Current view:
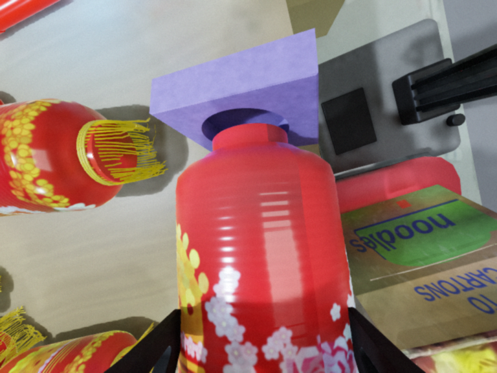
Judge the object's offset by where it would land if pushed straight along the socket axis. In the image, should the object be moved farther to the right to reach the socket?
No

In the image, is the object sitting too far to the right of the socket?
Yes

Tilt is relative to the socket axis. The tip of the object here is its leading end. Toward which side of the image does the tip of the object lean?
Left

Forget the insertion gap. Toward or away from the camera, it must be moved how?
Toward the camera

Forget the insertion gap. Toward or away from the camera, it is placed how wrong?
Too far away from the camera

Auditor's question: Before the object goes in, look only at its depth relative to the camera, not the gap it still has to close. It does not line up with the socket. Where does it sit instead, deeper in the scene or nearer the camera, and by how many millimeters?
Deeper in the scene, 8 mm
